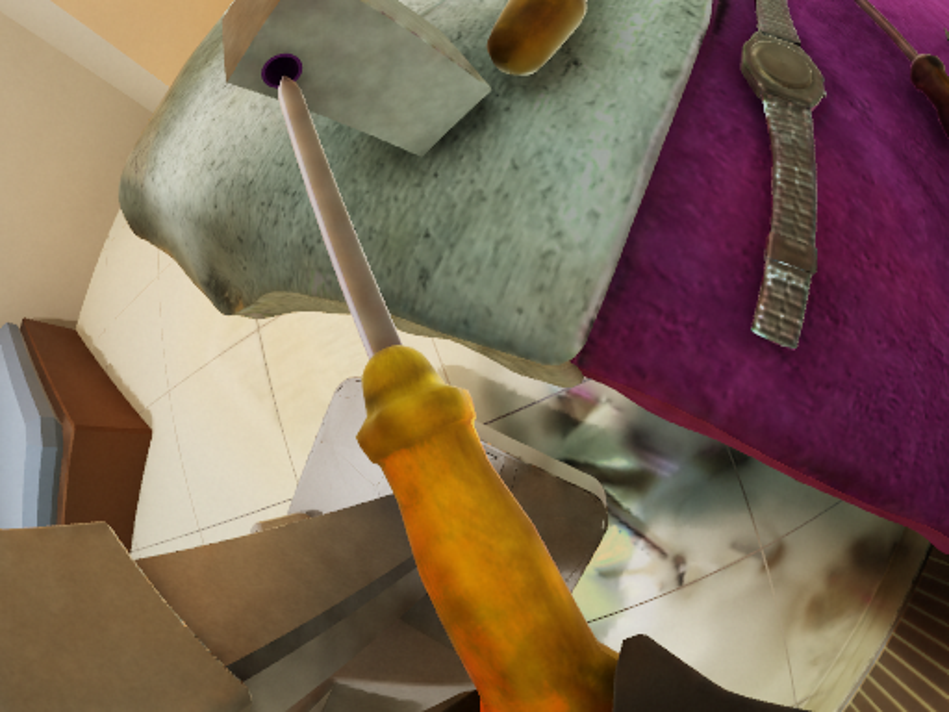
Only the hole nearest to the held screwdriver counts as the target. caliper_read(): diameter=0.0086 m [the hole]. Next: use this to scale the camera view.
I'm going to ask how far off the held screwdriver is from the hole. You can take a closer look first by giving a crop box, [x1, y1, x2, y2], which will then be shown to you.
[150, 0, 340, 190]
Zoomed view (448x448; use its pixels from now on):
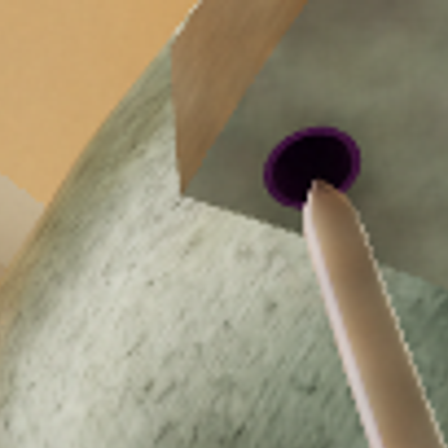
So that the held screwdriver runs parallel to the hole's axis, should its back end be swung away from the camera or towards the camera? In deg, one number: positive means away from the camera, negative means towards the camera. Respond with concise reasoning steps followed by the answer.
If it were straight, the held screwdriver would be seen about 31° from end-on
It's seen about 32° from end-on
Its back end leans 32 - 31 = 1° away from the camera, so its leading end points towards the camera
So: -1
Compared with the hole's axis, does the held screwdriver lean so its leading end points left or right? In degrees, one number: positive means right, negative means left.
0
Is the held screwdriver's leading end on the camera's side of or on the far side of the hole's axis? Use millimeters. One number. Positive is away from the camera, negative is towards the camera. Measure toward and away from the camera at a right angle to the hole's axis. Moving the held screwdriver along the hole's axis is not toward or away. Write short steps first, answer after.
Leading end at (318, 183), hole at (312, 168)
Gap along the axis ≈ 11.9 mm
Pushed straight in, it lands at (302, 131)
Its miss has a component of 38.6 px towards the camera
Scale that way ≈ 7.71 px/mm
Offset = 38.6 / 7.71 = 5.0 mm
So: -5.0
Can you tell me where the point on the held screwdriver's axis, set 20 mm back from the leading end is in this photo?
(355, 301)
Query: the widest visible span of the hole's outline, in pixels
83
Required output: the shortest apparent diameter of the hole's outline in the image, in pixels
64
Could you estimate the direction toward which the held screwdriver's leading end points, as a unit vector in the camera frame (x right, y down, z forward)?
[-0.42, -0.87, 0.23]
